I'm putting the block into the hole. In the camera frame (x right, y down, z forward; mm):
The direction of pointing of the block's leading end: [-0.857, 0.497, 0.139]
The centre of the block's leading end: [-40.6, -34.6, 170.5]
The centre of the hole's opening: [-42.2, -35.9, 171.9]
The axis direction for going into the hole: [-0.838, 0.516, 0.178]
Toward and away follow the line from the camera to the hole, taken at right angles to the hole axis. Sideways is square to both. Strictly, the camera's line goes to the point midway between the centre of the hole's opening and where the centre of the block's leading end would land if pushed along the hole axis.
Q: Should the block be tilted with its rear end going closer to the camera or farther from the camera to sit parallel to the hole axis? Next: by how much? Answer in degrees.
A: closer, 1.7 deg
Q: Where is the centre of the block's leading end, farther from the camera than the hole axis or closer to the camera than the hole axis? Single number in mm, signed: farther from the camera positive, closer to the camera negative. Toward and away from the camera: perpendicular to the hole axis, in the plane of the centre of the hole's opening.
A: -1.8
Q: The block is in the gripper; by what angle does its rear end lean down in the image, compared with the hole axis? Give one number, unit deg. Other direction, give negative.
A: 2.1
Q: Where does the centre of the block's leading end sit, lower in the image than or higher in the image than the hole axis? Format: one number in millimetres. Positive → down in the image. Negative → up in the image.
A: 1.5
